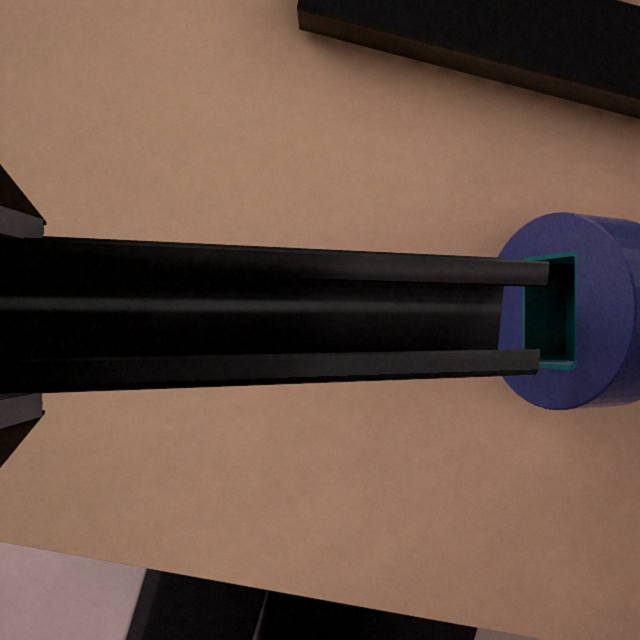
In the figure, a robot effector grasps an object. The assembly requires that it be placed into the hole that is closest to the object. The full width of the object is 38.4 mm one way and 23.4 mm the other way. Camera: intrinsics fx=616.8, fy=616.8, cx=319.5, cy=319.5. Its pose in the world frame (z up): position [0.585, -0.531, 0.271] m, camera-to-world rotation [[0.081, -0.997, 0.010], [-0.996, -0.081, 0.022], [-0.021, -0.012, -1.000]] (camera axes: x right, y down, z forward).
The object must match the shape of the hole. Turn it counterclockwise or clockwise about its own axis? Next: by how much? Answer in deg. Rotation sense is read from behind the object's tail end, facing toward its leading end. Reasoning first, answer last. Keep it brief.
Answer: Across its leading end, its midline runs from [514, 369] to [525, 259]
Matched to the hole, that would run from [520, 370] to [520, 259]
So it's rolled about 9° clockwise
So: Counterclockwise, 9°
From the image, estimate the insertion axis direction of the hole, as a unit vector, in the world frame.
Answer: [0.07, -0.89, -0.45]
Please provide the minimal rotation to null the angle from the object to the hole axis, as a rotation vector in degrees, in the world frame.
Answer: [4, 1, 0]
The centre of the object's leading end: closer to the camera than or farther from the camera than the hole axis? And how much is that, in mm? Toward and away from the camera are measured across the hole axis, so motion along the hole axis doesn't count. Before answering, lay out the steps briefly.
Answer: Leading end at [520, 315], hole at [548, 311]
Gap along the axis ≈ 23.7 mm
Pushed straight in, it lands at [570, 316]
Its miss has a component of 21.8 px closer to the camera
Scale that way ≈ 2.11 px/mm
Offset = 21.8 / 2.11 = 10.3 mm
So: Closer, 10.3 mm
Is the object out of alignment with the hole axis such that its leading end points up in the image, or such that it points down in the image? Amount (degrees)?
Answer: Up, 1°
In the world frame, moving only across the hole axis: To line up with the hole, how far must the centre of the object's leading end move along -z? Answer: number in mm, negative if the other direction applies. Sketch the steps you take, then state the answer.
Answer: Move down in the image ≈ -1.5 mm, along [-1.00, -0.06, -0.03]
Move farther from the camera ≈ 10.3 mm, along [0.00, 0.45, -0.89]
z: -1.5 × -0.03 + 10.3 × -0.89 = -9.1 mm
So: 9.1
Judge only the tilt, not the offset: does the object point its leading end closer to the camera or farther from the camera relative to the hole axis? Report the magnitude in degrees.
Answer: Closer, 4°
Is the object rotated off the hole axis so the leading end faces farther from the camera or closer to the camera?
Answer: Closer
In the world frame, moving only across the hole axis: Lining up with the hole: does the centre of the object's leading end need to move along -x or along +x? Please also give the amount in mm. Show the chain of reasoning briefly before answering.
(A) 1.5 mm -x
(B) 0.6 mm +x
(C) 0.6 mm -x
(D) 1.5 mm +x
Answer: Move down in the image ≈ -1.5 mm, along [-1.00, -0.06, -0.03]
Move farther from the camera ≈ 10.3 mm, along [0.00, 0.45, -0.89]
x: -1.5 × -1.0 + 10.3 × 0.0 = 1.5 mm
So: D
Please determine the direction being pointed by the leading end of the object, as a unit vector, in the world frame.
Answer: [0.08, -0.92, -0.38]
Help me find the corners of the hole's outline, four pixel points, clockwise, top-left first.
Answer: [524, 261], [574, 255], [574, 365], [524, 362]
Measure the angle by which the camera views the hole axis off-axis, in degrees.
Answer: 44°
